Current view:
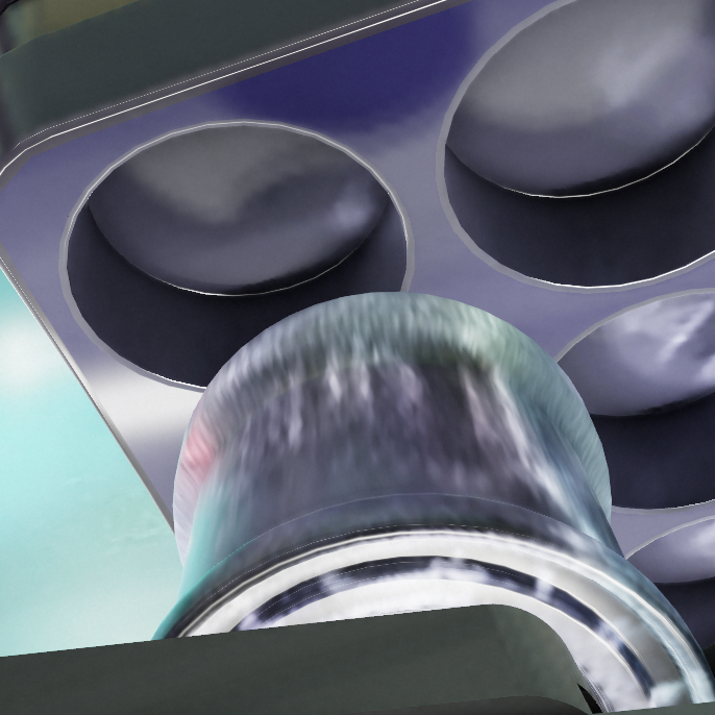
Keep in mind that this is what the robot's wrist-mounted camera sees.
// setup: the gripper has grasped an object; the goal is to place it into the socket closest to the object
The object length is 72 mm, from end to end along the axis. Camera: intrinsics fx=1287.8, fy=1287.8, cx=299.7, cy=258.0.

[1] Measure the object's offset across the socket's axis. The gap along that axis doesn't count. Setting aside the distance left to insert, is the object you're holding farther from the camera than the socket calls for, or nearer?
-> Nearer

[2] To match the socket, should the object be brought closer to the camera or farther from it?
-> Farther

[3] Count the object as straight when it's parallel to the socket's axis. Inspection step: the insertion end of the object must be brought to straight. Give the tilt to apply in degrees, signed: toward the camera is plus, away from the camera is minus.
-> 19°

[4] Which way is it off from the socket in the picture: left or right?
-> Right

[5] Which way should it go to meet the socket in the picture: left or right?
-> Left

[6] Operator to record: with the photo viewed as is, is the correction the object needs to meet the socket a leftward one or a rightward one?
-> Leftward
